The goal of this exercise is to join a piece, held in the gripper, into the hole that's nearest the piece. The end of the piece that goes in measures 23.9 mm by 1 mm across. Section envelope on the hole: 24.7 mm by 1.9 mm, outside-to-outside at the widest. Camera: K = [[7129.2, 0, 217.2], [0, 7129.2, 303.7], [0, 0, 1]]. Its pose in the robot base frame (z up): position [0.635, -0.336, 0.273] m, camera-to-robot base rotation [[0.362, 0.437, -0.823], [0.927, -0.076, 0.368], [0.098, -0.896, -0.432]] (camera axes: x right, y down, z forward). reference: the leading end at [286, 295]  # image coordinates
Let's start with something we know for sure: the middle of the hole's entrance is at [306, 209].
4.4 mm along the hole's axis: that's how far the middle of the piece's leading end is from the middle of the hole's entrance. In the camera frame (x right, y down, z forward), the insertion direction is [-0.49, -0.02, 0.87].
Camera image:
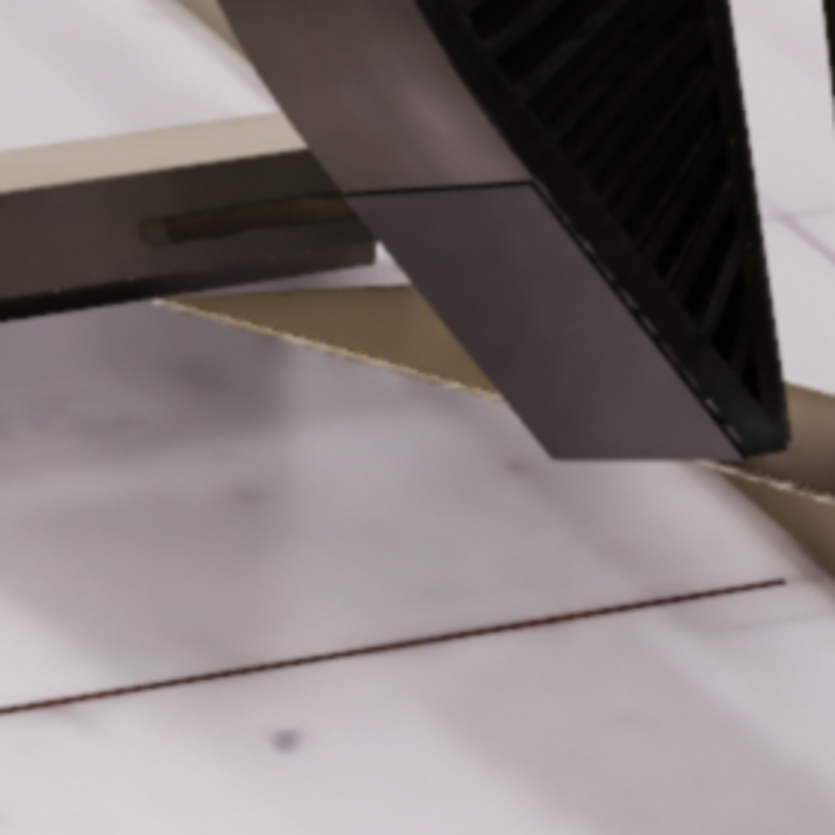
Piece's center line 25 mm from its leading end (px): [466, 347]
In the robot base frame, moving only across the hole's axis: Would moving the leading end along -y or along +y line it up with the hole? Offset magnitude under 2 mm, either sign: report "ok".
+y
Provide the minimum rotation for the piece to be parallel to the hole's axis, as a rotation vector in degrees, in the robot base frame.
[2, -8, -1]
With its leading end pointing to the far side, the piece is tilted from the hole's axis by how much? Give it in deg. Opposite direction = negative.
-3
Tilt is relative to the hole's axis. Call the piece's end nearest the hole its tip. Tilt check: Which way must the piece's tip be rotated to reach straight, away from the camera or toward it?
The tip must be rotated 3° away from the camera.
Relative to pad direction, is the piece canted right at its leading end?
No
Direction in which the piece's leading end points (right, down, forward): [-0.52, -0.15, 0.84]
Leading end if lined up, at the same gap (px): [334, 210]
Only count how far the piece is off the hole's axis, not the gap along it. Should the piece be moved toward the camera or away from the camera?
away from the camera
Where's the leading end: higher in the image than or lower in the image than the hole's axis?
Lower
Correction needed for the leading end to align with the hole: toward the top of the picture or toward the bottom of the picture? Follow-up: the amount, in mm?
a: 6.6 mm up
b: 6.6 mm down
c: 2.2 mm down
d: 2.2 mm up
a
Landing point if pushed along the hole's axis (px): [258, 294]
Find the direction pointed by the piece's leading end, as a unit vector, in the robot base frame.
[-0.95, -0.16, -0.28]
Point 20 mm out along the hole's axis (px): [439, 213]
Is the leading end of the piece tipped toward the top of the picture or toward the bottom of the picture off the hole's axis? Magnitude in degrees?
7 deg up
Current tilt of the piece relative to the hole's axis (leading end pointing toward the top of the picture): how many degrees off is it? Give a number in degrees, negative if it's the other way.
7
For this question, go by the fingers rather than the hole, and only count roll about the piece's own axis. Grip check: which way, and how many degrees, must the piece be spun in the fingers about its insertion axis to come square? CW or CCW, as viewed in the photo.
CCW 5°
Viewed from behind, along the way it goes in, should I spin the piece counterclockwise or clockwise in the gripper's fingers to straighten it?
counterclockwise
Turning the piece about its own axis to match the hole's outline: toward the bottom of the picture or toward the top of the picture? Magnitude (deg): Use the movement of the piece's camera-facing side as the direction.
5 deg down
